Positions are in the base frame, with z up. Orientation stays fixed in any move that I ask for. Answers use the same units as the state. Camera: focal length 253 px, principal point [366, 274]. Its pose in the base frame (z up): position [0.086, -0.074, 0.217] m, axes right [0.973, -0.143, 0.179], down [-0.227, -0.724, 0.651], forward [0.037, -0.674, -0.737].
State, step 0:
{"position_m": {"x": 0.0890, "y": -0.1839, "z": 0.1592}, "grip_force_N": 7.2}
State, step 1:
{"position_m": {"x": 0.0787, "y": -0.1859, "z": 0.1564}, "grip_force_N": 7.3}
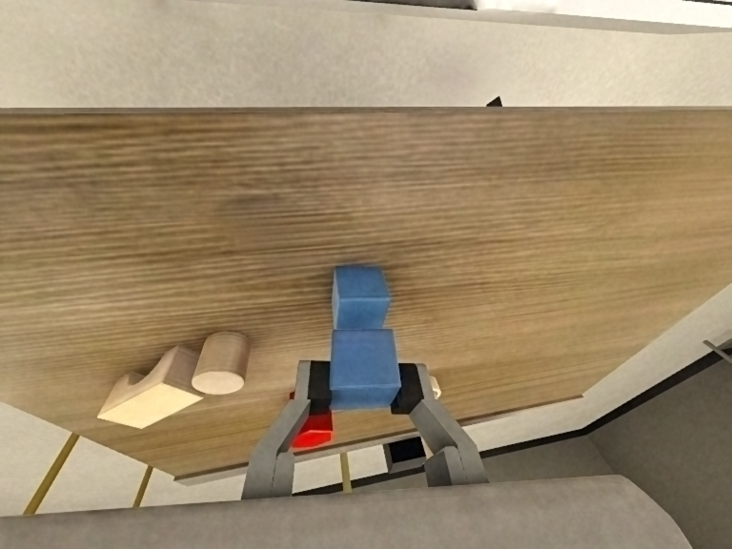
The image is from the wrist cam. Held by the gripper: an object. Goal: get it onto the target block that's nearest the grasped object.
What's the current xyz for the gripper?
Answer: {"x": 0.0787, "y": -0.1859, "z": 0.1564}
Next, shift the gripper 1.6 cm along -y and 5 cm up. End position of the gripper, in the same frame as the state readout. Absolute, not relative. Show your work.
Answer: Now at {"x": 0.0787, "y": -0.1859, "z": 0.1564}
Move by {"x": 0.0000, "y": -0.0160, "z": 0.0500}
x: 0.0787 + 0.0000 = 0.0787
y: -0.1859 - 0.0160 = -0.2019
z: 0.1564 + 0.0500 = 0.2064
=> {"x": 0.0787, "y": -0.2019, "z": 0.2064}
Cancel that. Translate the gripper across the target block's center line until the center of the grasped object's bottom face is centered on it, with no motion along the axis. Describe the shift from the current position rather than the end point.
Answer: {"x": 0.0034, "y": -0.0003, "z": 0.0000}
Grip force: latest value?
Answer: 7.3 N
